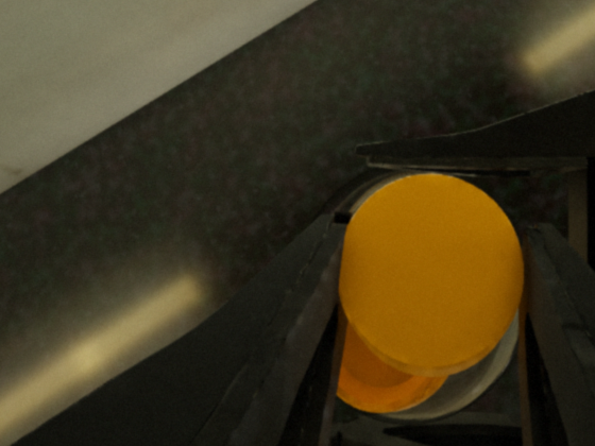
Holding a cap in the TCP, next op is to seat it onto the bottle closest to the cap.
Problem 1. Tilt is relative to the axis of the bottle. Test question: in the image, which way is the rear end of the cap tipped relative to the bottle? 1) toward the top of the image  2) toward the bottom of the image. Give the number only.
1
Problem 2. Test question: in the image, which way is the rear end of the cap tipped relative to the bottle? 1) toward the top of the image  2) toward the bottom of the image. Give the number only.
1
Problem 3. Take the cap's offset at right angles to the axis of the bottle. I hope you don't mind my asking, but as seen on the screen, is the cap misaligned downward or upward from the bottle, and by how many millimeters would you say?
Upward, 12.2 mm
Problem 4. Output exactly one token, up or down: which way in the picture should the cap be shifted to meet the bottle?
down
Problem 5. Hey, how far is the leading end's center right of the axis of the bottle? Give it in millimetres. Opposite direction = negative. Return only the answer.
10.3
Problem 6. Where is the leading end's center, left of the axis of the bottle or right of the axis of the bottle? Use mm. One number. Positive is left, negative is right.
-10.3
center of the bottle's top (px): (379, 338)
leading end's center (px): (430, 278)
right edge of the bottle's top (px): (445, 339)
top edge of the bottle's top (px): (380, 267)
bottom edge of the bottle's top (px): (377, 414)
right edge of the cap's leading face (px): (516, 279)
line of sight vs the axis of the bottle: 13°
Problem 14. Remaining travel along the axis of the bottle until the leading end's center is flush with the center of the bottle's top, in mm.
Unclear when looking along the axis: roughly 5 to 19 mm. A look from the side would settle it.
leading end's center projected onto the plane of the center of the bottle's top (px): (432, 270)
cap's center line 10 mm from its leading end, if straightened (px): (427, 285)
